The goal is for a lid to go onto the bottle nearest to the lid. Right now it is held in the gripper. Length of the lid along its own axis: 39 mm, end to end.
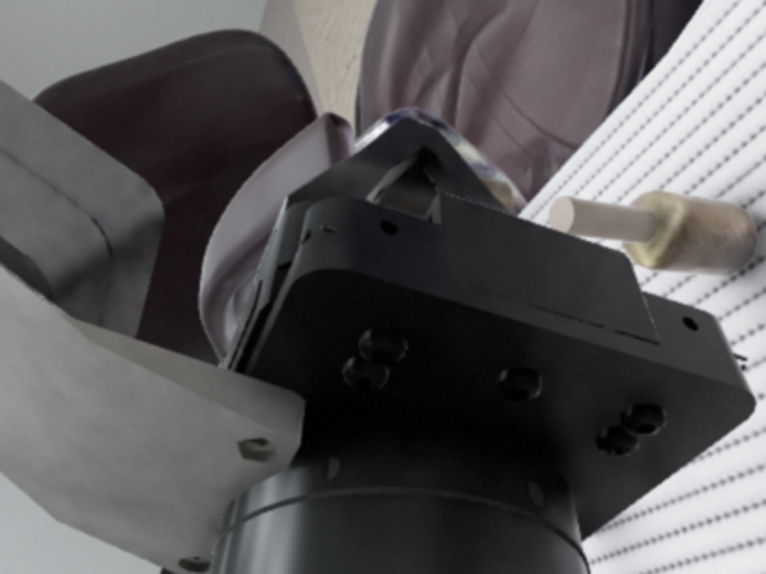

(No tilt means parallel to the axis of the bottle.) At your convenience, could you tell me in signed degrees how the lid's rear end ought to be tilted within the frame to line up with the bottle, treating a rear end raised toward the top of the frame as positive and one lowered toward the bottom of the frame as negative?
-4.7°
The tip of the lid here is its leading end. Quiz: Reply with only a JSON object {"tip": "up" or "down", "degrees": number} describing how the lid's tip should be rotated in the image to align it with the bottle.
{"tip": "up", "degrees": 4.7}
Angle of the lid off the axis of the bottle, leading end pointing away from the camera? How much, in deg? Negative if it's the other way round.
-5.1
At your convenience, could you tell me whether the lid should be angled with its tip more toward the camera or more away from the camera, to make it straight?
Away
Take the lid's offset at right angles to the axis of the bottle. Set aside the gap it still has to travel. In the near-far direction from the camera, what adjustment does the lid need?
Move it farther from the camera.
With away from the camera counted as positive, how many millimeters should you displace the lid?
4.8 mm
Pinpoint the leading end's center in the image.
(500, 208)
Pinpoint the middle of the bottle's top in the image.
(560, 215)
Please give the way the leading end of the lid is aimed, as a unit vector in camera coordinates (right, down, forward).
[0.92, 0.20, 0.32]
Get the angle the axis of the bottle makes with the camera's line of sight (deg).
50.5
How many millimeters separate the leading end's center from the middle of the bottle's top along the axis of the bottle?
25.7 mm
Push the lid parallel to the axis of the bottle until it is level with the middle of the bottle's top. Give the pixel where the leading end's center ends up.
(571, 217)
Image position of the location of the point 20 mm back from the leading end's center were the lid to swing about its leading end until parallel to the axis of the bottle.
(439, 201)
